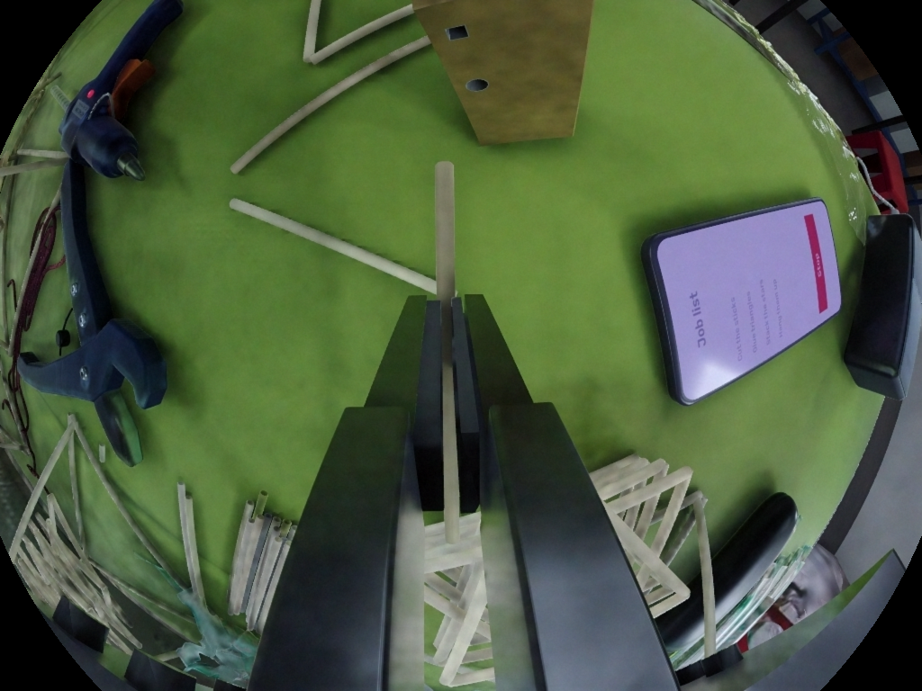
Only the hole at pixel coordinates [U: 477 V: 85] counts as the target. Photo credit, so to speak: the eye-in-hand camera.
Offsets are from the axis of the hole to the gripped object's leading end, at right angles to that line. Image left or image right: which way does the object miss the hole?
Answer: Image left
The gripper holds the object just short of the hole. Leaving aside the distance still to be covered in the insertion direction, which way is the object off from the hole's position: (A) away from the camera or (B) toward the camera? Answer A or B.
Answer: B
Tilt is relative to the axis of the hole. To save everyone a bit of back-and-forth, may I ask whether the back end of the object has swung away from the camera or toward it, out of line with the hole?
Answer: Away
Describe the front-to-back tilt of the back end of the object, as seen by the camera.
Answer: Leaning away from the camera
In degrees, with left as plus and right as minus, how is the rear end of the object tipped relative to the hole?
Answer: +5°
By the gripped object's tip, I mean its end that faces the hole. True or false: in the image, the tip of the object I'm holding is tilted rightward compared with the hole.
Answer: True
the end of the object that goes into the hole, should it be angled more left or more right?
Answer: left
